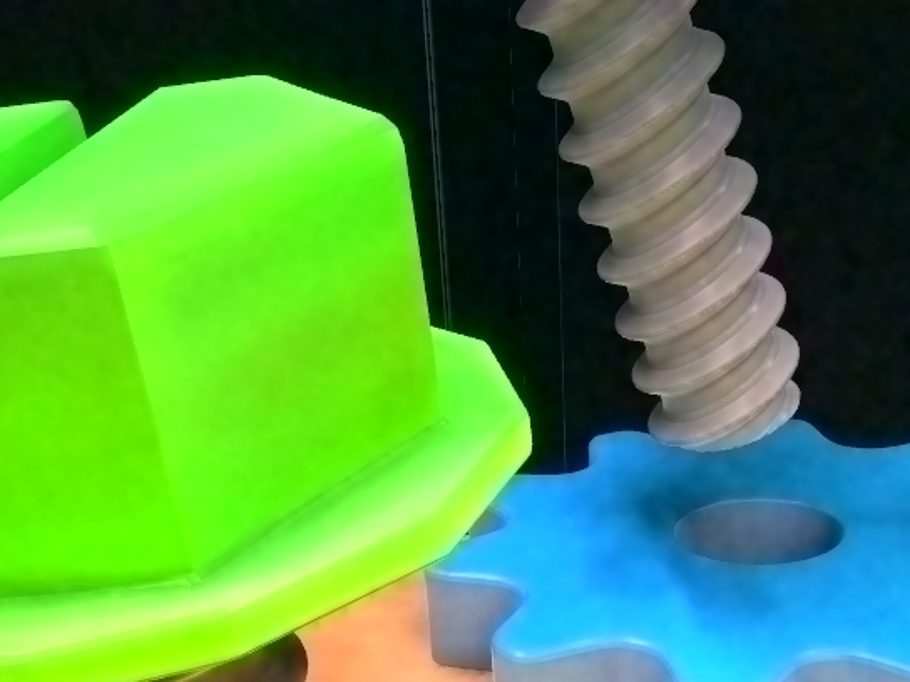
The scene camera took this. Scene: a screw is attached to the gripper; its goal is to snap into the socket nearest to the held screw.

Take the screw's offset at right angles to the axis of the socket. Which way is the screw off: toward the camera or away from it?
Toward the camera, 7.4 mm.
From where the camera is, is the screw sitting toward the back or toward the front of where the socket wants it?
front
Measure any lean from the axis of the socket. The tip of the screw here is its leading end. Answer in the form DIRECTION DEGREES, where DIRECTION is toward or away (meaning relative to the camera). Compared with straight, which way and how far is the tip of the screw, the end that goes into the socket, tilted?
away 8.1
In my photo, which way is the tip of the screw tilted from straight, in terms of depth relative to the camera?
Away from the camera
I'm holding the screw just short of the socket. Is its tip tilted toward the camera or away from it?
Away from the camera.
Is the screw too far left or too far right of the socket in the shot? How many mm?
Left, 2.7 mm
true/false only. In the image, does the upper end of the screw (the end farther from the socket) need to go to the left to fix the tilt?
false
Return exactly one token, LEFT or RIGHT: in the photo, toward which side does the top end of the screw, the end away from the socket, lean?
LEFT
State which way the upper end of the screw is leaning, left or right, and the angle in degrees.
Left, 16.0 degrees
